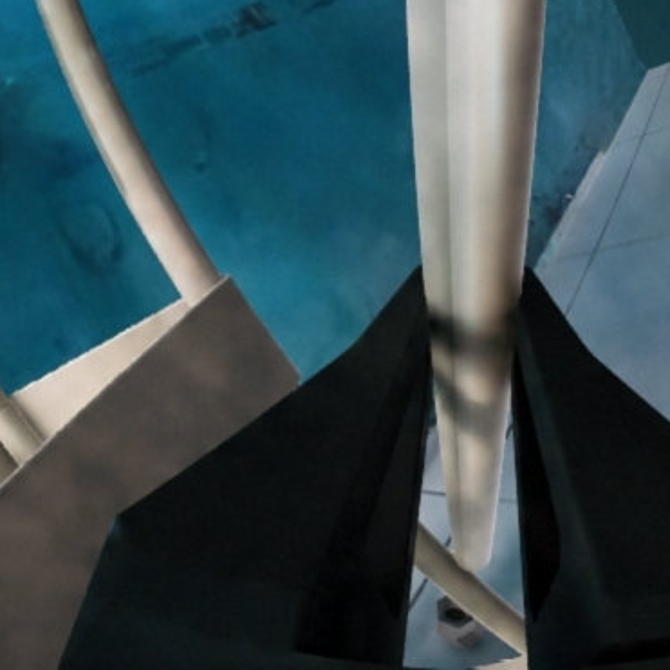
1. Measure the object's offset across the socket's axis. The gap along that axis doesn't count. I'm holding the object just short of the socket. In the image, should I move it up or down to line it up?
up

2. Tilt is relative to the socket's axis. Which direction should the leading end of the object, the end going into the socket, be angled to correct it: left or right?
left

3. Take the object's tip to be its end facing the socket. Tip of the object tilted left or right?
Right

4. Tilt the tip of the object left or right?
Left

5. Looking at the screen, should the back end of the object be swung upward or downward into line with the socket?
upward

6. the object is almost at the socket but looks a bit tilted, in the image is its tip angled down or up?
its tip is angled up.

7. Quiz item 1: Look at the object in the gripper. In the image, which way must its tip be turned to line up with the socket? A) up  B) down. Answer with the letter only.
B
